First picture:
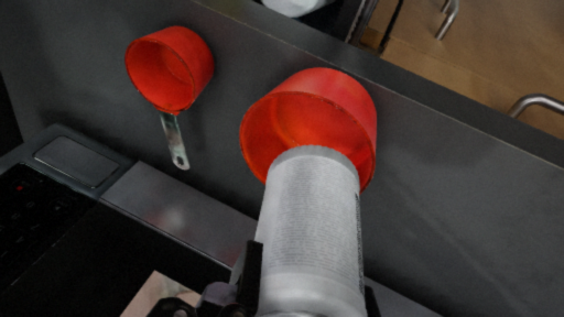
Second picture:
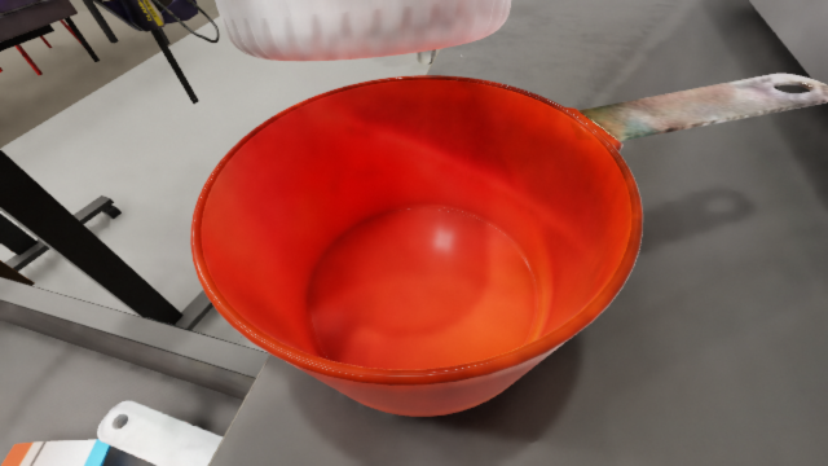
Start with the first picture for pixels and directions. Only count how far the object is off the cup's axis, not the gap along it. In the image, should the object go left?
Yes
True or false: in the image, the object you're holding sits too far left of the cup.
False
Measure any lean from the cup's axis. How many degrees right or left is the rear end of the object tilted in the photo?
13° right.
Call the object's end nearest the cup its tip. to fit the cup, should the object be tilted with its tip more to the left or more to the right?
right
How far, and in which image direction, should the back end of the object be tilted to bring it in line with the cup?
13° to the left
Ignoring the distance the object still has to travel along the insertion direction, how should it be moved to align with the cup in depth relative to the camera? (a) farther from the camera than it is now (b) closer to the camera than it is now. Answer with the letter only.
a
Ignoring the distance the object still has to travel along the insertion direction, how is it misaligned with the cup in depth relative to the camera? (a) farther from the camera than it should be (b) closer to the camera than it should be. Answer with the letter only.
b
